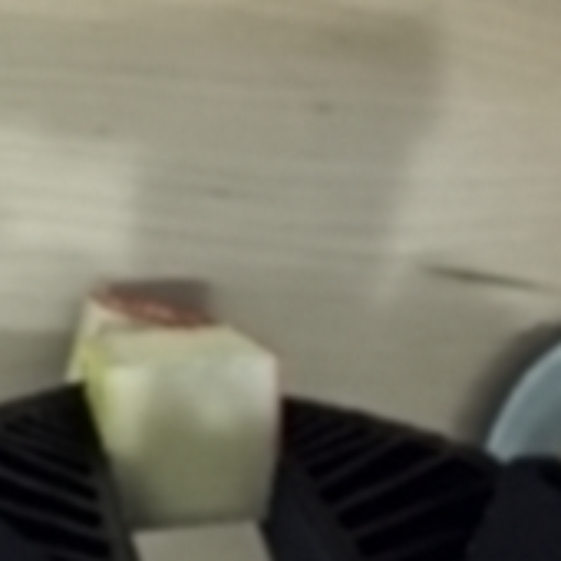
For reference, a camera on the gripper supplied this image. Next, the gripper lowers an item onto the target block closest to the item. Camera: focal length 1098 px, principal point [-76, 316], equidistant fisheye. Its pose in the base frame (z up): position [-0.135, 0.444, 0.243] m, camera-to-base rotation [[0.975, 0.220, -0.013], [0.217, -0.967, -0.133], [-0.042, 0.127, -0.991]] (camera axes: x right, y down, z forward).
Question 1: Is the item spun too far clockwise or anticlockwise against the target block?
anticlockwise
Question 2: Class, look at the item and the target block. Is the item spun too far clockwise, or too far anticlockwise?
anticlockwise
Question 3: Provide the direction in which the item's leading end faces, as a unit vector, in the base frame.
[-0.06, 0.03, -1.00]
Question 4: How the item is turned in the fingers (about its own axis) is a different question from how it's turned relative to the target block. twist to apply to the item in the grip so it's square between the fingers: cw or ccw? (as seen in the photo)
cw
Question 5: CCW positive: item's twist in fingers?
+5°
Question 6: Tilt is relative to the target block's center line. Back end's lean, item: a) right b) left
a
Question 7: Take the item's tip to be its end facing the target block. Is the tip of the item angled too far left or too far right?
Too far left
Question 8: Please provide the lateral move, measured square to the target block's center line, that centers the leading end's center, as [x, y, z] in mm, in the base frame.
[0.7, 0.3, 0.0]
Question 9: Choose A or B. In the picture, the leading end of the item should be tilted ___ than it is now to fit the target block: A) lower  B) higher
A
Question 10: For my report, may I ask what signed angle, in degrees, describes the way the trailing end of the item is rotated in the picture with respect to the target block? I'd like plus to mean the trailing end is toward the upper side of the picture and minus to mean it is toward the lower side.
-2°
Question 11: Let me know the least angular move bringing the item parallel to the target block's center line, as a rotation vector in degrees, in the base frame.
[-2, -3, 0]
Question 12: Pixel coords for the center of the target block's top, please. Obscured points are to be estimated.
[154, 394]
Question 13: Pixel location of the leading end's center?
[158, 404]
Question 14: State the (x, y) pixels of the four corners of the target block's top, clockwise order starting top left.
[102, 304], [242, 337], [203, 480], [66, 451]
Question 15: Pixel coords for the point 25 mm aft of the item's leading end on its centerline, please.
[189, 440]
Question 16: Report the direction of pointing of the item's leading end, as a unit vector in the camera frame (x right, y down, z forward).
[-0.01, -0.17, 0.99]
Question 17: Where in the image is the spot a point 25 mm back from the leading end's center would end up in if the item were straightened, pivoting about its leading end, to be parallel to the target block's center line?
[183, 435]
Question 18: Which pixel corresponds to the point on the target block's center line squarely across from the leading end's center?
[162, 403]
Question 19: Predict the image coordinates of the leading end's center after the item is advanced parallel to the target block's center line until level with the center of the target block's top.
[151, 395]
